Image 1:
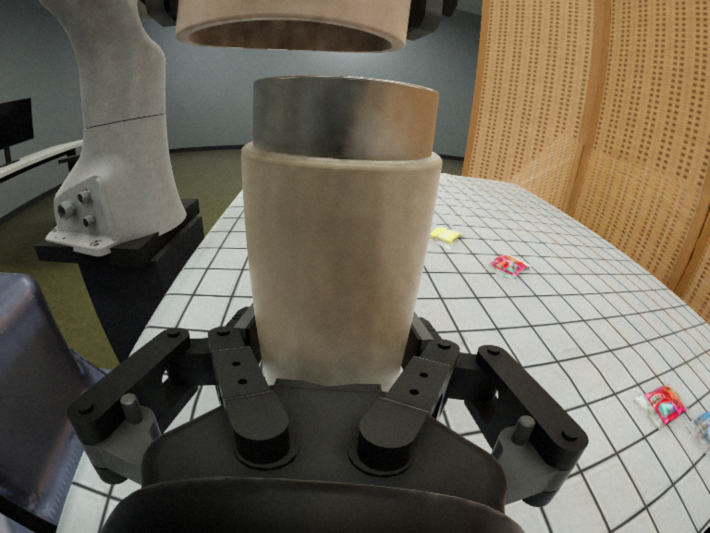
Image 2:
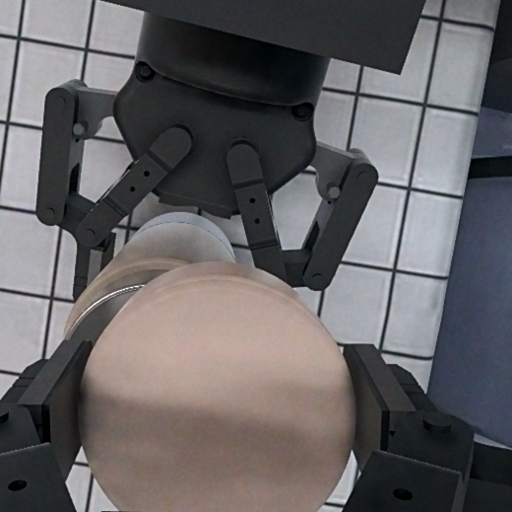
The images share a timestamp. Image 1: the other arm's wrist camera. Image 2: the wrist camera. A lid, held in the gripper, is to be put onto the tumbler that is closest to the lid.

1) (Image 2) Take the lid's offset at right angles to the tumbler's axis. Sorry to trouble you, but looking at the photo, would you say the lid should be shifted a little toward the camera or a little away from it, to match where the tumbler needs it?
away
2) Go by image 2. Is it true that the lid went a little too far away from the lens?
No
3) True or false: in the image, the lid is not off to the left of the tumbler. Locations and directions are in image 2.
True
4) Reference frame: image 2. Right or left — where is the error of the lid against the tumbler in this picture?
Right
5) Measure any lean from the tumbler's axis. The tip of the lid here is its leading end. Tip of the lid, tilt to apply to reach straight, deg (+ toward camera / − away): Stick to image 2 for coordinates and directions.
3°
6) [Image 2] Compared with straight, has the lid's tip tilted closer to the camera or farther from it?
Farther from the camera.
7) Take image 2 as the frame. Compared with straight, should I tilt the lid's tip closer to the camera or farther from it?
Closer to the camera.
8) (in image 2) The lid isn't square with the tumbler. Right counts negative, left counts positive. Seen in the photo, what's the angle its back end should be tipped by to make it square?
-2°
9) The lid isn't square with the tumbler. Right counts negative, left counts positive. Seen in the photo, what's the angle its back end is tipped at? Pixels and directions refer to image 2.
2°
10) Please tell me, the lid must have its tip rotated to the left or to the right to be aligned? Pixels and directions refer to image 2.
To the left.
